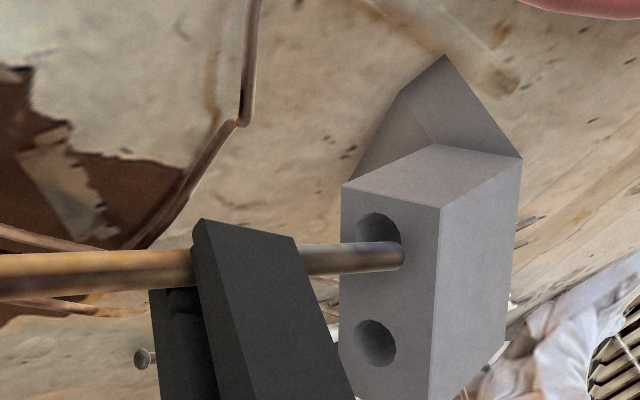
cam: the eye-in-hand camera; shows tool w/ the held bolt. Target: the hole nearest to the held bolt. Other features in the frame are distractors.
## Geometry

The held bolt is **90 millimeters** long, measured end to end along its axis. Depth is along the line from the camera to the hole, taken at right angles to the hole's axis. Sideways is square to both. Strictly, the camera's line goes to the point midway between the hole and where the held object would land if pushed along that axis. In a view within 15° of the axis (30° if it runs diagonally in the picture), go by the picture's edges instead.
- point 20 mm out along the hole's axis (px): (320,272)
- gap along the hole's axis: 1.3 mm
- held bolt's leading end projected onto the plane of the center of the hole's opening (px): (400,253)
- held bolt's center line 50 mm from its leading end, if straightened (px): (222,367)
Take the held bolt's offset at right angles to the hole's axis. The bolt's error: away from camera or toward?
Toward the camera.
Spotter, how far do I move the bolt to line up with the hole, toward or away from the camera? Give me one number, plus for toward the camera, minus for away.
-2.6 mm
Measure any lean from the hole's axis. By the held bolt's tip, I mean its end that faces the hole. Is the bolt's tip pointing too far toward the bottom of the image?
Yes
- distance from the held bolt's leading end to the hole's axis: 5.5 mm
